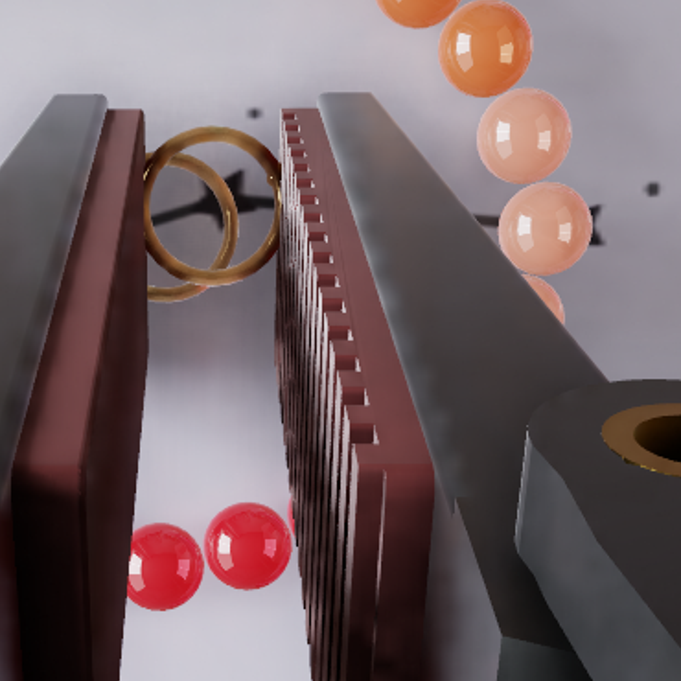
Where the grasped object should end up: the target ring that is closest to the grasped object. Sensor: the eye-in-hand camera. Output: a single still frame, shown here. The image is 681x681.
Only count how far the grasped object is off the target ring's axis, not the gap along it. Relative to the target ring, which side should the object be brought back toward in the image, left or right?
Left

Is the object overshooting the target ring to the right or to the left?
right

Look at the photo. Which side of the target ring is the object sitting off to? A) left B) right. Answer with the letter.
B

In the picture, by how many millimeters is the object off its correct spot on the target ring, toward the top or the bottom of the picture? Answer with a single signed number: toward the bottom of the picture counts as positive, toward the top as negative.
-1.2 mm
